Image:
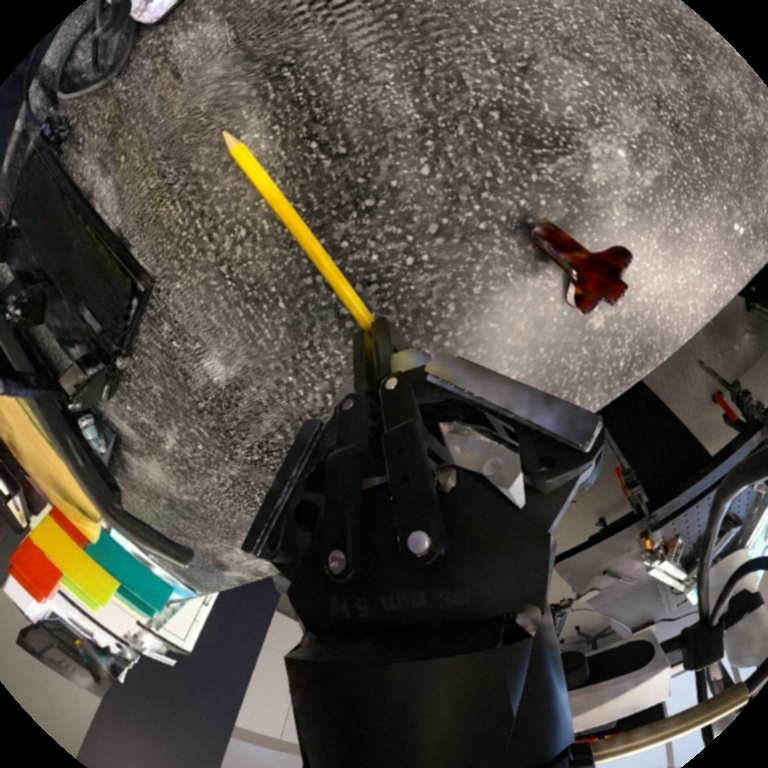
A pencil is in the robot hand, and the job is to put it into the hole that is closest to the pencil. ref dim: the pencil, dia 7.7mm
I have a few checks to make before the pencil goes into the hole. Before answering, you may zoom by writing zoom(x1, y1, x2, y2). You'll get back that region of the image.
zoom(400, 420, 500, 520)
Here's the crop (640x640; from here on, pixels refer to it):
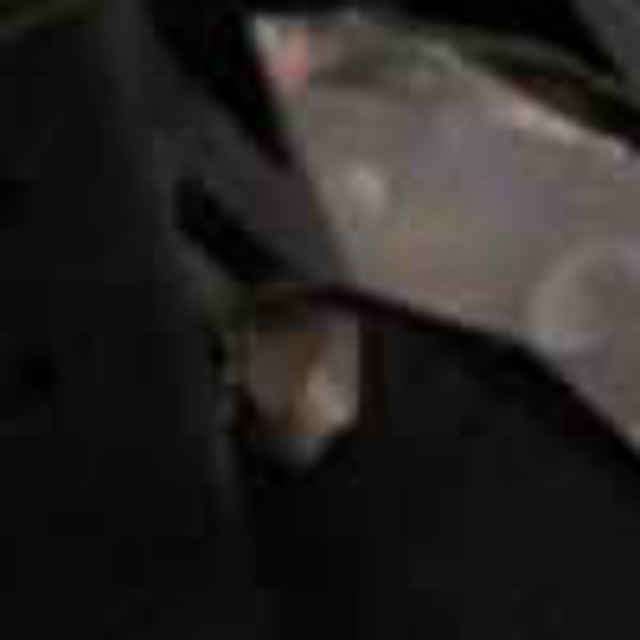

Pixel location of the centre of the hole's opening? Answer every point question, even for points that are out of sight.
(329,213)

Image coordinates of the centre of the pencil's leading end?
(286,68)

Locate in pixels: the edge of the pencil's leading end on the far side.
(272,49)

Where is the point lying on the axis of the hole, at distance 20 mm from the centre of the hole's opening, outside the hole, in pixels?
(220,62)

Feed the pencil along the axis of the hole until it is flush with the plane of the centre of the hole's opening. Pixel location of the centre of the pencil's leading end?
(358,171)

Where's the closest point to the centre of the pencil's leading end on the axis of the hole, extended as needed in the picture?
(255,111)

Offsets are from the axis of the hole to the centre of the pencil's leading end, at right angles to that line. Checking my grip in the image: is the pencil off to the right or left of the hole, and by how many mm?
Right, 4.5 mm

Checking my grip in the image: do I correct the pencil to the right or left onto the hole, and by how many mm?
Left, 4.5 mm

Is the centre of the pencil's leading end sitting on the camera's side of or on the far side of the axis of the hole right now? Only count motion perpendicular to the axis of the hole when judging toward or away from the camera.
Far side

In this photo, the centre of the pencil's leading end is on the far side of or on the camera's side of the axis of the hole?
Far side

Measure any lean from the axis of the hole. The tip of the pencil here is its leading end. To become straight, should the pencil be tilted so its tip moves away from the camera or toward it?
It should be tilted so its tip moves toward the camera.

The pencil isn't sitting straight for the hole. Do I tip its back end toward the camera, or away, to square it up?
Away

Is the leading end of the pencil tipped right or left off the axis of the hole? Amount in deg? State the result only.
0°
